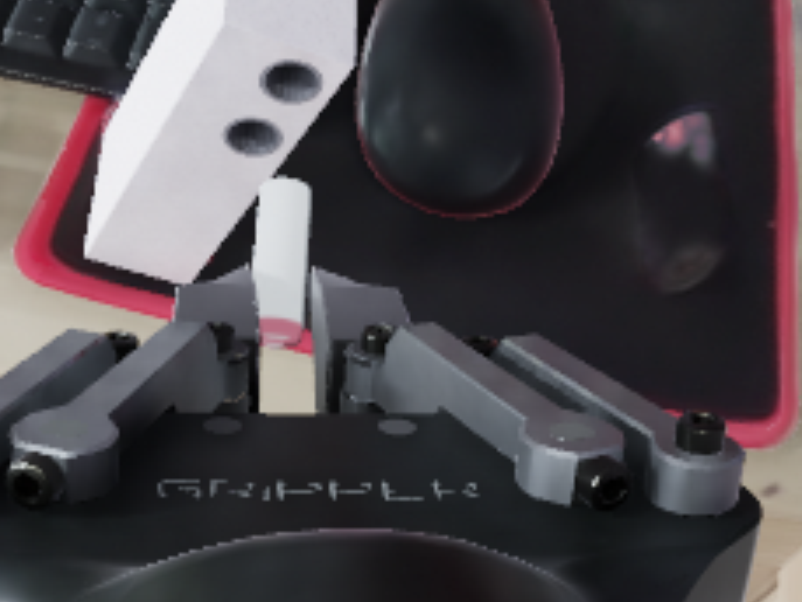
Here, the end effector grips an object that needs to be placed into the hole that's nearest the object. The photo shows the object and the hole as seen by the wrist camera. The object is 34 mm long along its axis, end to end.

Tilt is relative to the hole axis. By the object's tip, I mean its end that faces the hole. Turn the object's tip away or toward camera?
away
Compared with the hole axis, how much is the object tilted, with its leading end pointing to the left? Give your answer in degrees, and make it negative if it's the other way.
-1
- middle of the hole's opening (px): (291, 82)
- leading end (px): (285, 185)
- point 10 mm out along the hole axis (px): (289, 120)
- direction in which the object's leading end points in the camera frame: [0.09, -0.83, 0.55]
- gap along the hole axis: 25.8 mm
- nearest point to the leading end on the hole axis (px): (285, 184)
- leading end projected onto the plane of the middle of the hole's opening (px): (291, 83)
